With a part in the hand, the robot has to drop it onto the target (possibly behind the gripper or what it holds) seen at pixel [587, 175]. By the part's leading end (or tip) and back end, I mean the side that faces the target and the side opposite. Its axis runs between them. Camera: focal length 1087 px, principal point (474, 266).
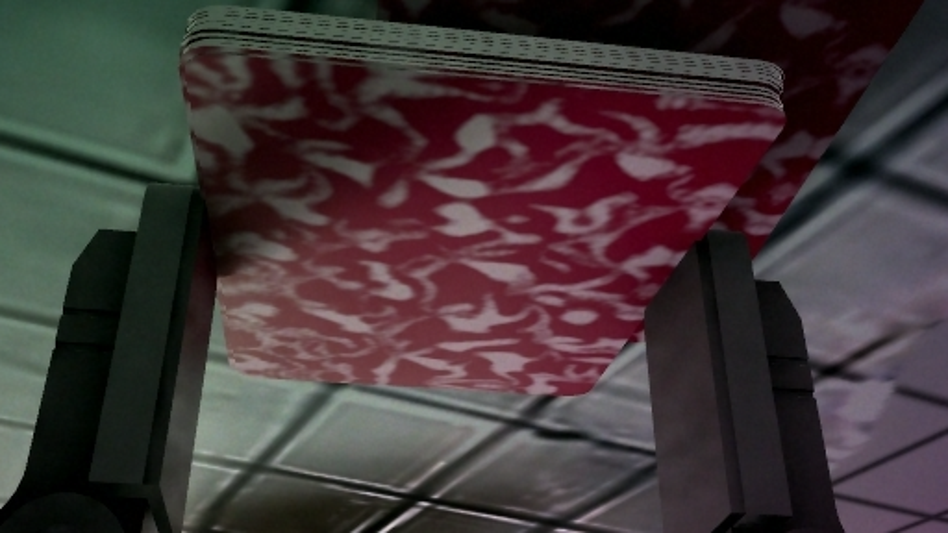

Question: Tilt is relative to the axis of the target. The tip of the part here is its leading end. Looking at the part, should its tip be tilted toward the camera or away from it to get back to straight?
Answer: away
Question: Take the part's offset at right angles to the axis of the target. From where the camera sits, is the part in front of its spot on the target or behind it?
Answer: behind
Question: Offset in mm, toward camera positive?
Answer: -2.6 mm
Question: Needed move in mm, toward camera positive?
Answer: 2.6 mm
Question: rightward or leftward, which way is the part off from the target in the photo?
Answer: leftward
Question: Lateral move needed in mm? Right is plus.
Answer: 18.8 mm
